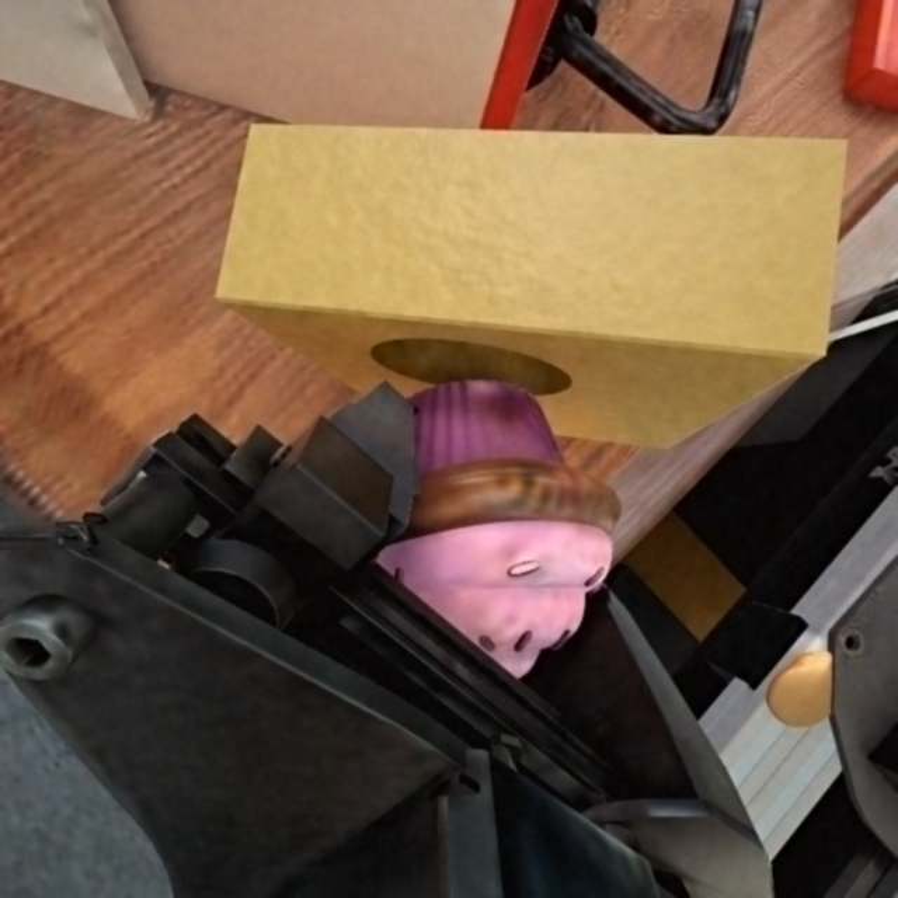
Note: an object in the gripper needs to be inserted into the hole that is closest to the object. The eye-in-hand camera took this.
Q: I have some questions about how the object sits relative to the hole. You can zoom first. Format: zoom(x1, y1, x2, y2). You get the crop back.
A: zoom(300, 190, 850, 740)
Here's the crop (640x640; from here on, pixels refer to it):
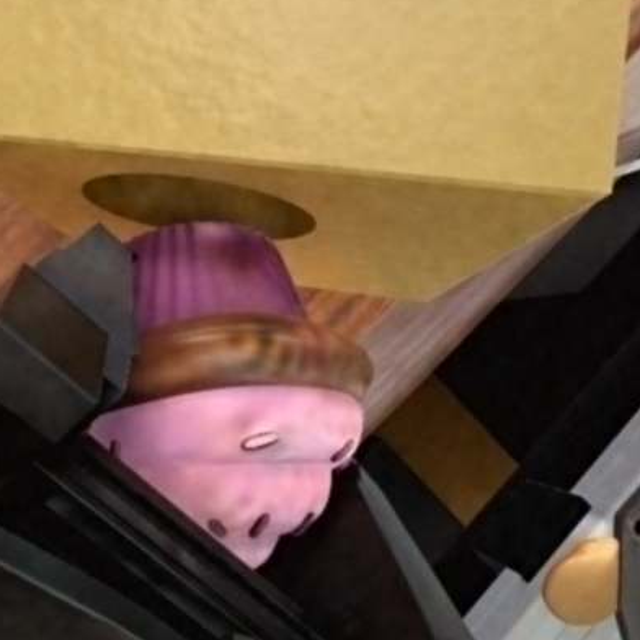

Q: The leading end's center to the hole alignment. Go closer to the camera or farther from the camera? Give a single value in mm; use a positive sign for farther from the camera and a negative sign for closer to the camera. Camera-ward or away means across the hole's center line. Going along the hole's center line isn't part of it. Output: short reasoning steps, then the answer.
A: Leading end at (191, 259), hole at (197, 211)
Gap along the axis ≈ 7.2 mm
Pushed straight in, it lands at (197, 220)
Its miss has a component of 8.6 px farther from the camera
Scale that way ≈ 1.3 px/mm
Offset = 8.6 / 1.3 = 6.6 mm
Answer: -6.6

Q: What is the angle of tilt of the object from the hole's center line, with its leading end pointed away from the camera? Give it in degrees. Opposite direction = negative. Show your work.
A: If it were straight, the object would be seen about 81° from end-on
It's seen about 65° from end-on
Its rear end leans 81 - 65 = 16° closer to the camera, so its leading end points farther from the camera
Answer: 16

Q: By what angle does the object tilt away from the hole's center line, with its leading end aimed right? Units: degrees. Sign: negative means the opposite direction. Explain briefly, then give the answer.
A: Leading end at (191, 259)
30 mm back along its center line: (207, 426)
If it were straight, that would be at (164, 427)
The difference has a component of 40.9 px right
At about 5.94 px/mm, that's 40.9 / 5.94 = 6.9 mm
Its rear end leans asin(6.9 / 30) = 13° that way, so its leading end points left
Answer: -13

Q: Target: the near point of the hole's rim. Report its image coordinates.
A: (202, 178)

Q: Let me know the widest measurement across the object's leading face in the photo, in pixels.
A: 174

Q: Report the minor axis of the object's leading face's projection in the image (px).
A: 75

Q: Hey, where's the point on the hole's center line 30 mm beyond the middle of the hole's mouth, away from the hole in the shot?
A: (169, 387)

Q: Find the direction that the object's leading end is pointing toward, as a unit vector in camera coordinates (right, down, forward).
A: [-0.08, -0.93, 0.37]
